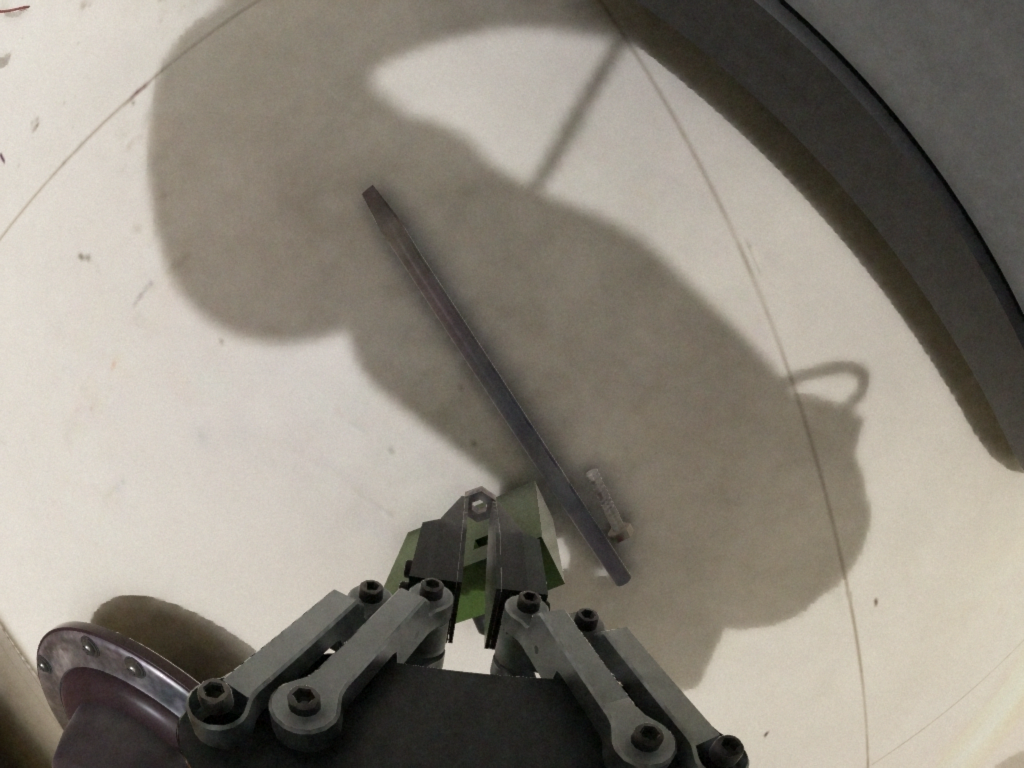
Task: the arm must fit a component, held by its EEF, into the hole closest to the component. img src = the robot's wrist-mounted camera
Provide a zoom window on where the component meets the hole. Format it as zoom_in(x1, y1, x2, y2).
zoom_in(440, 470, 540, 570)
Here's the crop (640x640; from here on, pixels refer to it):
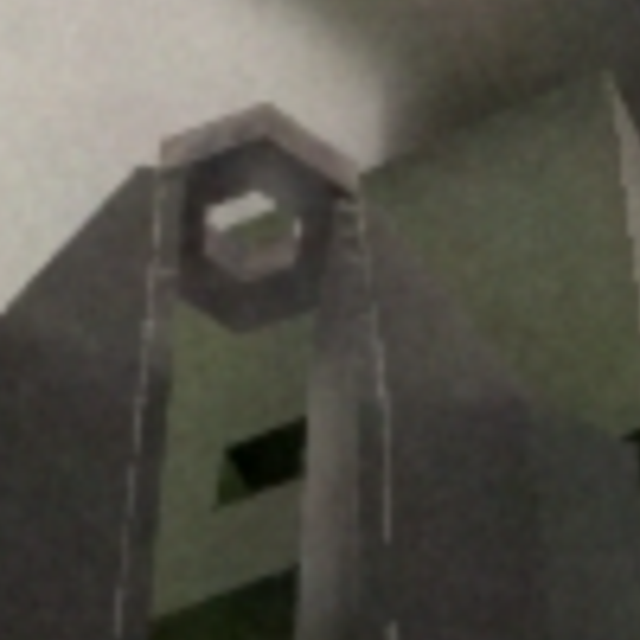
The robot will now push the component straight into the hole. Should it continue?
Not yet. Swing the component's back end 7° away from the camera, pivoting on its leading end. Move the component 3 mm away from the camera. Then slide it straight in.
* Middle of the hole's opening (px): (351, 426)
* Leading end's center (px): (291, 299)
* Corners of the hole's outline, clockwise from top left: (223, 447), (485, 343), (486, 403), (213, 511)
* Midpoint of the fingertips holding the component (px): (250, 220)
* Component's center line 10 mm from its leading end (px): (217, 148)
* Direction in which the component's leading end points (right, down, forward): [0.37, 0.89, 0.25]
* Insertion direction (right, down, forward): [0.41, 0.90, 0.14]
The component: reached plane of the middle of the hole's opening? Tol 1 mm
No
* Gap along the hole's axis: 9 mm
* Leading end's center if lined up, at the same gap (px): (279, 287)
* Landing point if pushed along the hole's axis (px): (364, 439)
